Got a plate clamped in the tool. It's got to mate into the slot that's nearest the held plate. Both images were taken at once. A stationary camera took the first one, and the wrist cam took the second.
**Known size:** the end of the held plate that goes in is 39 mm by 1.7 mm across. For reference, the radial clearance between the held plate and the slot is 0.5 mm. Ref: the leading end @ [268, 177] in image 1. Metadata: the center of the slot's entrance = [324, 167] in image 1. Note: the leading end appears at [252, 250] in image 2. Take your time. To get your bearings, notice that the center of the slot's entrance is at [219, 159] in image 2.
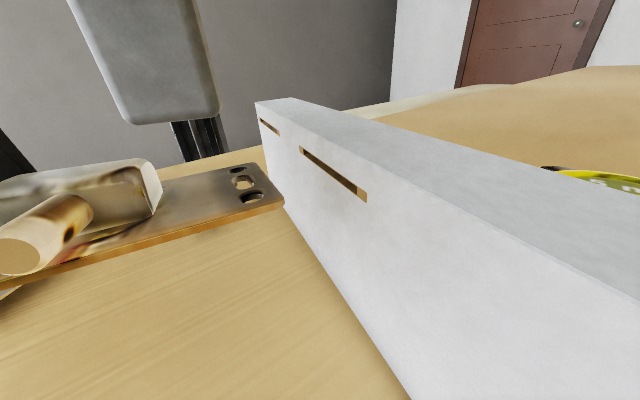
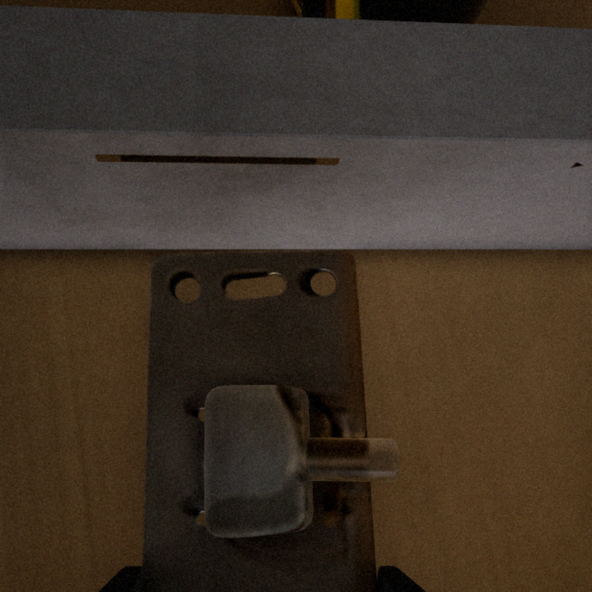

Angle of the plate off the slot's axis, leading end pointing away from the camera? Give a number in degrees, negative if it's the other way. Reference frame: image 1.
0.3
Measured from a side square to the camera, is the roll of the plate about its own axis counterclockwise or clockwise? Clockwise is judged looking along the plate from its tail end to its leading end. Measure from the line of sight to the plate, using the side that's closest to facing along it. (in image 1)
Clockwise
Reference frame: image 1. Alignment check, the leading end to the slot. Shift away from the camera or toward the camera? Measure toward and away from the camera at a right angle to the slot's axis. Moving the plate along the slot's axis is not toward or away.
Away
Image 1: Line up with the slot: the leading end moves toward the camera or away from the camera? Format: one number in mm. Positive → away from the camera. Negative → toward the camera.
7.2
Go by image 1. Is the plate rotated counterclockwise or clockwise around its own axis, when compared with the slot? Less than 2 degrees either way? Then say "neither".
Counterclockwise
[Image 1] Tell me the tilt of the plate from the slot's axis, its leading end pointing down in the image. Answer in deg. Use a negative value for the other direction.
0.2
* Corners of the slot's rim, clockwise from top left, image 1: [302, 148], [357, 186], [357, 195], [303, 154]
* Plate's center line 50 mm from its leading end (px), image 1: [39, 233]
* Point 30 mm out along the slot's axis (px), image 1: [236, 189]
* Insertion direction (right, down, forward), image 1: [0.90, -0.27, 0.34]
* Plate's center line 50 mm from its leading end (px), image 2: [258, 526]
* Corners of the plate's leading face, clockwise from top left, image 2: [152, 252], [350, 245], [350, 247], [154, 255]
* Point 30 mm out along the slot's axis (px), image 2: [220, 301]
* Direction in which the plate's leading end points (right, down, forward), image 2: [-0.04, -0.97, 0.26]
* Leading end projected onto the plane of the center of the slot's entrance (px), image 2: [250, 151]
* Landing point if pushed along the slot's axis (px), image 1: [333, 162]
